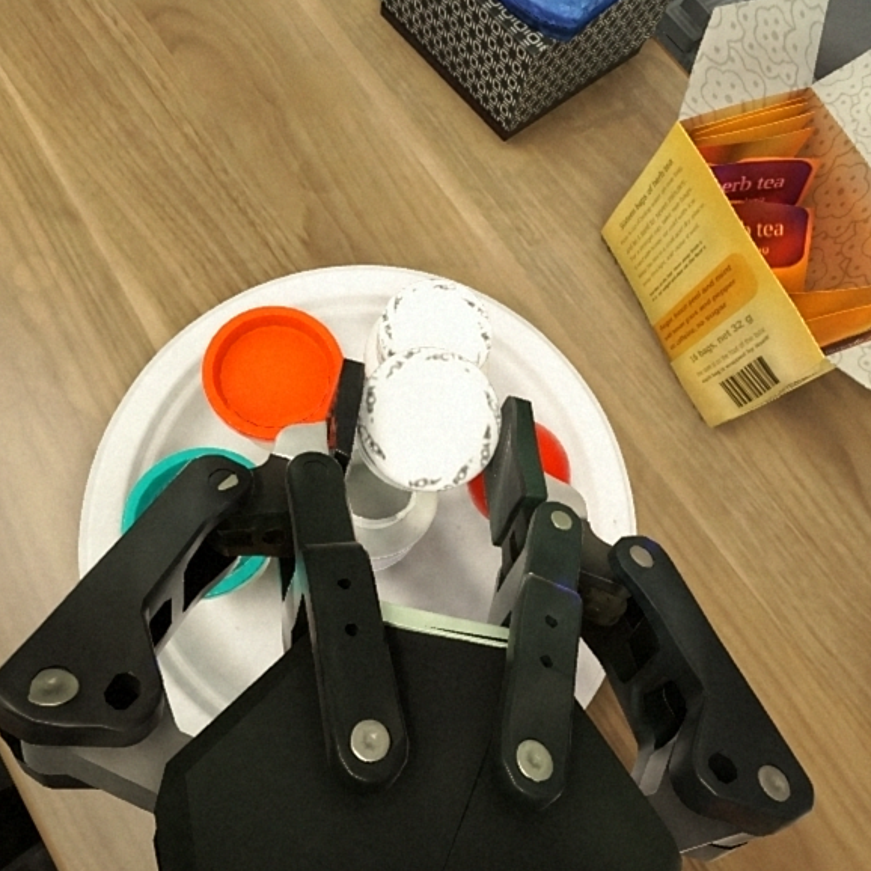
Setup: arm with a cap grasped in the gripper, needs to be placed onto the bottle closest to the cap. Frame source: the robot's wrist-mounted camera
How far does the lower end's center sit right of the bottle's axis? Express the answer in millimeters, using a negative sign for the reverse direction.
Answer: 7.1
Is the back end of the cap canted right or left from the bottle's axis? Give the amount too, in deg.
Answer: right, 7°
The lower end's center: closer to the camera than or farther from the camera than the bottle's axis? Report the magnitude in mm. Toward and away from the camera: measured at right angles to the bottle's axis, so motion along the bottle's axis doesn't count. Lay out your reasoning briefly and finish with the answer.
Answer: Lower end at (418, 426), bottle at (375, 474)
Gap along the axis ≈ 19.1 mm
Pushed straight on, it lands at (411, 443)
Its miss has a component of 41.2 px farther from the camera
Scale that way ≈ 3.1 px/mm
Offset = 41.2 / 3.1 = 13.3 mm
Answer: farther, 13.3 mm
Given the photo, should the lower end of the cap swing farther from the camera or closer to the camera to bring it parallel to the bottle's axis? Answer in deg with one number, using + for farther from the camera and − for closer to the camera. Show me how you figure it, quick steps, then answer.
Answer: Lower end at (418, 426)
10 mm back along its center line: (425, 421)
If it were straight, that would be at (423, 415)
The difference has a component of 4.7 px closer to the camera
At about 3.44 px/mm, that's 4.7 / 3.44 = 1.4 mm
Its back end leans asin(1.4 / 10) = 8° that way, so its lower end points farther from the camera
Answer: -8
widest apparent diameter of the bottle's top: 99 px
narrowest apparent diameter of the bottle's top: 96 px
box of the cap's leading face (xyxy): [352, 362, 481, 491]
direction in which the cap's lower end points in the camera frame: [-0.19, 0.13, 0.97]
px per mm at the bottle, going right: 3.2
